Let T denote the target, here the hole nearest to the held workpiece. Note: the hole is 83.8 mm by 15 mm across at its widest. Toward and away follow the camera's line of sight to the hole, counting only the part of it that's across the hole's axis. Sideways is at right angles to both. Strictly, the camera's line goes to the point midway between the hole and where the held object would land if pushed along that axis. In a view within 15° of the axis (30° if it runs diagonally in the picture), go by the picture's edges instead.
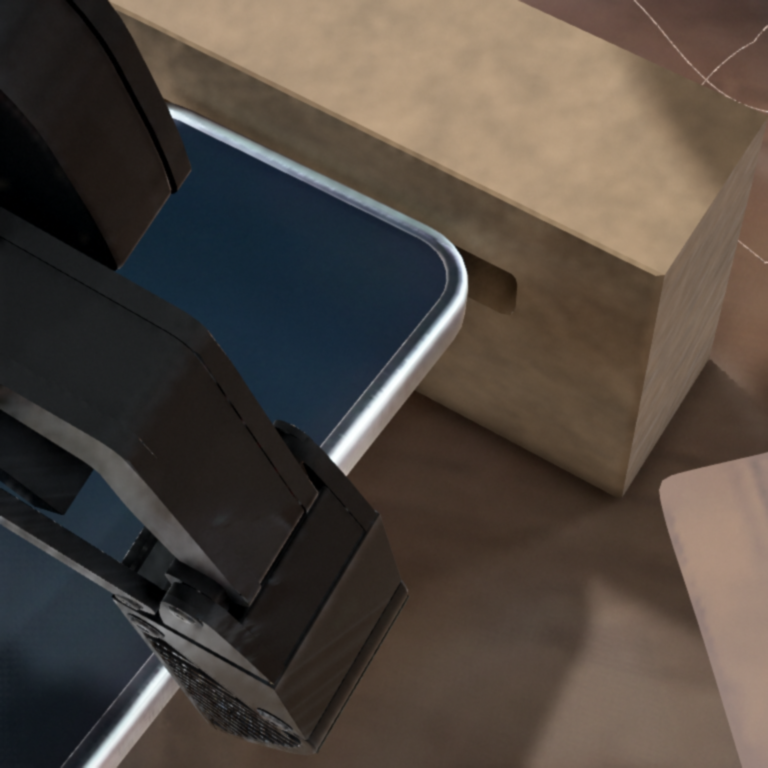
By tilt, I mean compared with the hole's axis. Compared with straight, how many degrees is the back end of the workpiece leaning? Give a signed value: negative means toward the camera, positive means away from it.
-9°

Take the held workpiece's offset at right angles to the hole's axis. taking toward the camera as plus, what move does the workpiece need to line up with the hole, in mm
-5 mm

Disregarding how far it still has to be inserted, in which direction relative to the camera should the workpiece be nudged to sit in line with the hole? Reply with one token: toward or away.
away

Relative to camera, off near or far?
Near

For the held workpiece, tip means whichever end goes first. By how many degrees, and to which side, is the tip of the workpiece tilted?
4° to the right

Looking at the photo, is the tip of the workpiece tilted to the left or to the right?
To the right.

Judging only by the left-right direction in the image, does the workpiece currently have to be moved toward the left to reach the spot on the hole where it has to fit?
No

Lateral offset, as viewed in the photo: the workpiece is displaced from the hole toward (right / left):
Left

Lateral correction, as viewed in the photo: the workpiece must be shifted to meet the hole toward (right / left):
Right
